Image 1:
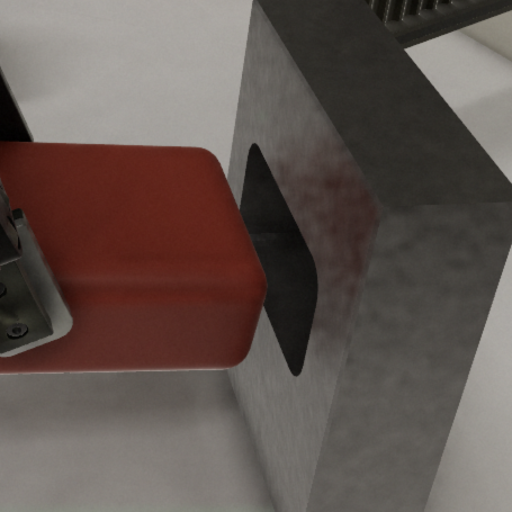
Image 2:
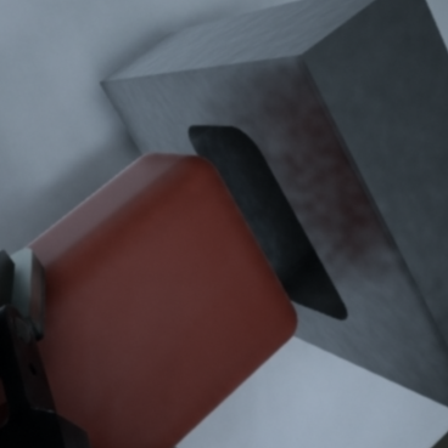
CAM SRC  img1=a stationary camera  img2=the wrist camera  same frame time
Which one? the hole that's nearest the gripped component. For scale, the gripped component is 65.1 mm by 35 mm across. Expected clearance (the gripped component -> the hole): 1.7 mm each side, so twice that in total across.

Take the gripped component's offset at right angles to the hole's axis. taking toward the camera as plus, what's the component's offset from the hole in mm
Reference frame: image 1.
-3.6 mm

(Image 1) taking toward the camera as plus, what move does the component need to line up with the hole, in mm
+3.6 mm

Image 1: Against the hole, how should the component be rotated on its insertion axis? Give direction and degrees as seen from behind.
Anticlockwise 3°

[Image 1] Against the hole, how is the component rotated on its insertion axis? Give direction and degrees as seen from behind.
Clockwise 3°

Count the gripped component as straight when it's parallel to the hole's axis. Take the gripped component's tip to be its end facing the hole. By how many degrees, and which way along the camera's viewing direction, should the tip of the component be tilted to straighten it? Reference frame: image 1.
3° toward the camera

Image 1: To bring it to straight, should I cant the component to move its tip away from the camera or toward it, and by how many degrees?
Tip toward the camera, 3°

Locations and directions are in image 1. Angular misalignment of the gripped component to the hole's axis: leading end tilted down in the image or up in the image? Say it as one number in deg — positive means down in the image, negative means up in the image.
3

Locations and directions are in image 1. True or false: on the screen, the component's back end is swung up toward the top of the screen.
True
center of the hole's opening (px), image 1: [273, 253]
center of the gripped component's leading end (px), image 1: [235, 253]
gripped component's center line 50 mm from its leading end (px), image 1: [58, 252]
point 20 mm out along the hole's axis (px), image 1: [203, 257]
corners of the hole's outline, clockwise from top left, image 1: [251, 131], [322, 276], [297, 390], [235, 236]
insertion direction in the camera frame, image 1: [0.98, -0.03, 0.19]
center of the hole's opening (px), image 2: [265, 222]
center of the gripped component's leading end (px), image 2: [231, 232]
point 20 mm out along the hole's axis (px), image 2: [214, 262]
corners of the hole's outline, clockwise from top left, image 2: [180, 125], [246, 126], [356, 326], [279, 296]
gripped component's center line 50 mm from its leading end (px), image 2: [104, 342]
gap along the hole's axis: 10.1 mm
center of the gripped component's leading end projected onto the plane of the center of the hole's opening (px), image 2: [257, 212]
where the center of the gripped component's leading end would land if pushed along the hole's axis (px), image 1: [269, 251]
